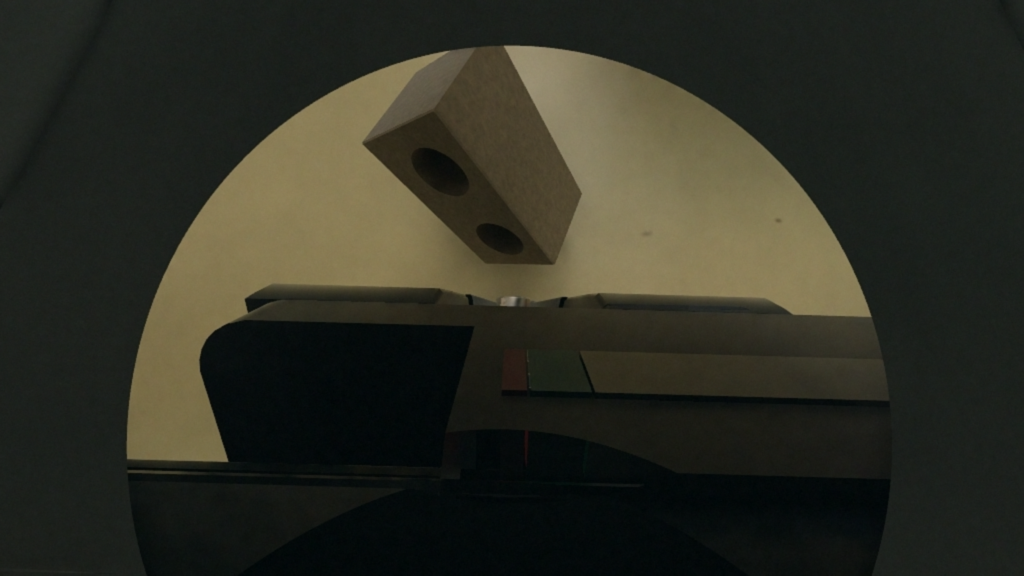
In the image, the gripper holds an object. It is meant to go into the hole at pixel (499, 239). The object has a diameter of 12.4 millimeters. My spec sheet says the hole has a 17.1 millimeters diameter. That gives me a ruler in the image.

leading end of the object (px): (513, 298)
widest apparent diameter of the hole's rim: 51 px
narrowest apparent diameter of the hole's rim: 24 px
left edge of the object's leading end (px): (495, 297)
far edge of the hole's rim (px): (496, 250)
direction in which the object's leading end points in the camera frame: [0.02, -0.99, 0.16]
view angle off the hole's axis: 62°
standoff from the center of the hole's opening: 14 mm
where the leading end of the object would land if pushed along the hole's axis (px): (527, 265)

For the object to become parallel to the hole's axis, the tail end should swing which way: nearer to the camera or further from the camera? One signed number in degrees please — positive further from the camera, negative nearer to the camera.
-10

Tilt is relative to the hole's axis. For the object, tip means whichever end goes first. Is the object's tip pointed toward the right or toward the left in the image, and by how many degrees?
Toward the left, 22°

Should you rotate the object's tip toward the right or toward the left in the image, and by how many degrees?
Toward the right, 22°

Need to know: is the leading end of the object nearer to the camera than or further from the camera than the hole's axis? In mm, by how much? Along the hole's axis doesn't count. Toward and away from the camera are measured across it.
further, 10 mm
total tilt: 24°
